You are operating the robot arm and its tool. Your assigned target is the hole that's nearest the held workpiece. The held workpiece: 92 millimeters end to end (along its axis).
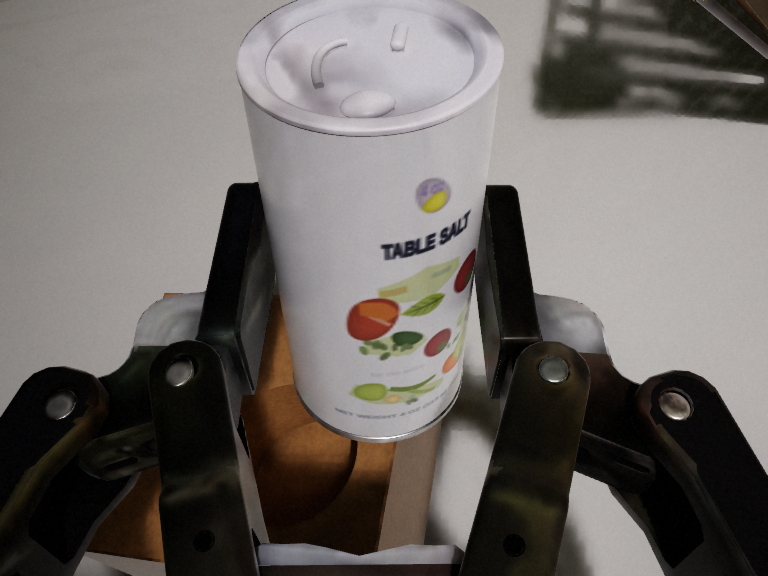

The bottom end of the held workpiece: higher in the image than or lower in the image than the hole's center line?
Higher
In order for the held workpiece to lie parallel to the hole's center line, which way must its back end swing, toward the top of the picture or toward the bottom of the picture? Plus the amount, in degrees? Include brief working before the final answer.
Leading end at [377, 371]
50 mm back along its center line: [373, 229]
If it were straight, that would be at [308, 258]
The difference has a component of 24.5 px toward the top of the picture
At about 4.1 px/mm, that's 24.5 / 4.1 = 6.0 mm
Its back end leans asin(6.0 / 50) = 7° that way, so its leading end points toward the bottom of the picture
Answer: 7° down
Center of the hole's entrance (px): [284, 451]
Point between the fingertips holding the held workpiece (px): [375, 204]
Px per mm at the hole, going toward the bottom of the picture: 3.4
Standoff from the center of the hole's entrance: 26.9 mm
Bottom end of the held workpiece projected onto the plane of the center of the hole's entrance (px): [403, 413]
